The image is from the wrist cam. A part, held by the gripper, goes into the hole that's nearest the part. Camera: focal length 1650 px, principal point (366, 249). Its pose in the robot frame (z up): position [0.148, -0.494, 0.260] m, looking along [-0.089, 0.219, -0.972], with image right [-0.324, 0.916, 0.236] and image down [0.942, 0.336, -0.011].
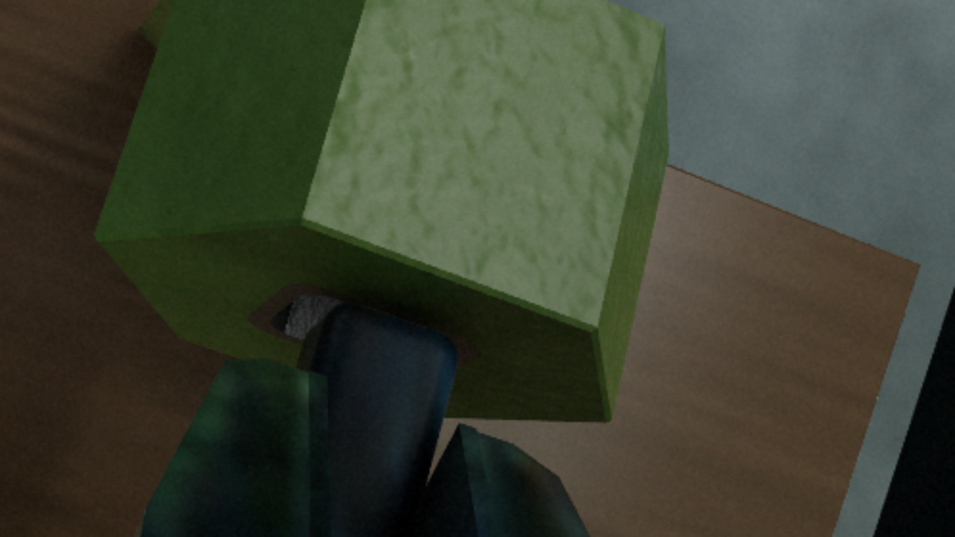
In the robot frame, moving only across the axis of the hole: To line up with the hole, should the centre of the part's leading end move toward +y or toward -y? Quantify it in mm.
+y, 0.8 mm
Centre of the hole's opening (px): (361, 335)
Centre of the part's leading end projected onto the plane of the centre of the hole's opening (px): (390, 310)
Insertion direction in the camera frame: [0.25, -0.91, 0.33]
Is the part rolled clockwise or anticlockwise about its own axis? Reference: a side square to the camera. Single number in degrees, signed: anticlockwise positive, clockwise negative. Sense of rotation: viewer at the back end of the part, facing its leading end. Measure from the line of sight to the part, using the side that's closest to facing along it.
-11
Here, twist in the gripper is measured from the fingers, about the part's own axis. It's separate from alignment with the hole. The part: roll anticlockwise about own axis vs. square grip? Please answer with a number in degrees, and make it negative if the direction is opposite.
1
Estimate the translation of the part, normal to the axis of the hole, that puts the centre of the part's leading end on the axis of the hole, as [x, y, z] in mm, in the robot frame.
[3.3, 0.8, -12.5]
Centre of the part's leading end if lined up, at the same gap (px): (356, 353)
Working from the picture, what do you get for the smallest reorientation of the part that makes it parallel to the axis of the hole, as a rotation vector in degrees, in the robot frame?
[0, 0, 1]
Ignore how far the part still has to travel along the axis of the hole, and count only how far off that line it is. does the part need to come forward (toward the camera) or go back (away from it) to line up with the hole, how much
back, 12.7 mm
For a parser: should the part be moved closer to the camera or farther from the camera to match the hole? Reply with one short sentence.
It should be moved farther from the camera.
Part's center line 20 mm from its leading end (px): (337, 500)
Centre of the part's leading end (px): (386, 328)
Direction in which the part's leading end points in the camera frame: [0.26, -0.91, 0.33]
